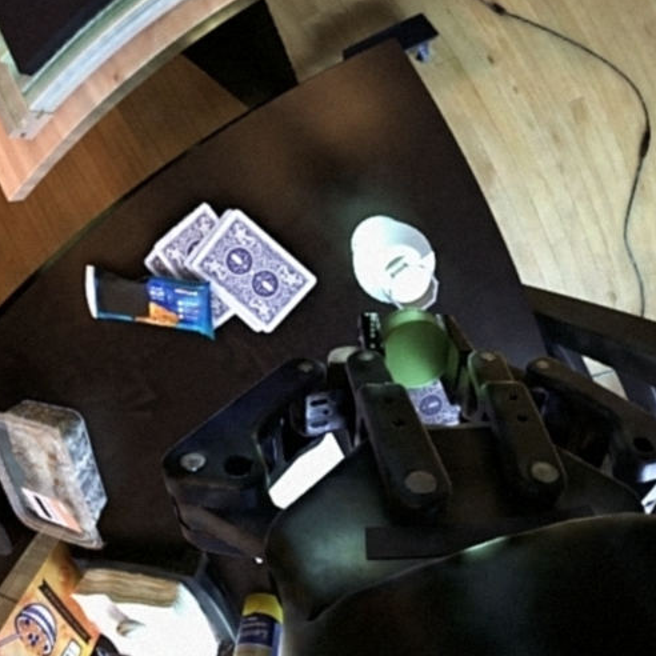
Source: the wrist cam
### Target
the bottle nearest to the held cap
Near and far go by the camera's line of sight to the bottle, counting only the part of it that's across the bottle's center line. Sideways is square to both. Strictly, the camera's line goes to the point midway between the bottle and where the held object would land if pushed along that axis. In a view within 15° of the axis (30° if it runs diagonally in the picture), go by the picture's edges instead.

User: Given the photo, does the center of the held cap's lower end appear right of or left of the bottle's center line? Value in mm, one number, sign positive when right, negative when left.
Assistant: -12.5
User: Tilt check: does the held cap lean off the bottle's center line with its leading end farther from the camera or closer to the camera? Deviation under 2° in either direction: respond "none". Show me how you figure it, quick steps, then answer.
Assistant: If it were straight, the held cap would be seen about 23° from end-on
It's seen about 23° from end-on
Its rear end leans 23 - 23 = 0°
So: none
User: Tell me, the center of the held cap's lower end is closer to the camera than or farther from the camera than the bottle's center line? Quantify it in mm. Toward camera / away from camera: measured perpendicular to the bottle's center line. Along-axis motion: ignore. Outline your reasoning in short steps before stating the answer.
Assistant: Leading end at (408, 340), bottle at (414, 289)
Gap along the axis ≈ 23.6 mm
Pushed straight on, it lands at (400, 322)
Its miss has a component of 21.2 px farther from the camera
Scale that way ≈ 2.12 px/mm
Offset = 21.2 / 2.12 = 10.0 mm
So: 10.0 mm farther
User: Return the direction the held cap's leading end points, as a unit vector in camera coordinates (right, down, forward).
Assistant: [0.03, -0.29, 0.96]
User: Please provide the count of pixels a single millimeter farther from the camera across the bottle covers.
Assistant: 2.2
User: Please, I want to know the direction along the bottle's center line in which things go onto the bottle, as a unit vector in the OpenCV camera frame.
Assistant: [0.03, -0.30, 0.95]
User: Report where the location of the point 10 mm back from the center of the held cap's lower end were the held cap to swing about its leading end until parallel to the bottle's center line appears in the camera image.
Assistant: (413, 350)
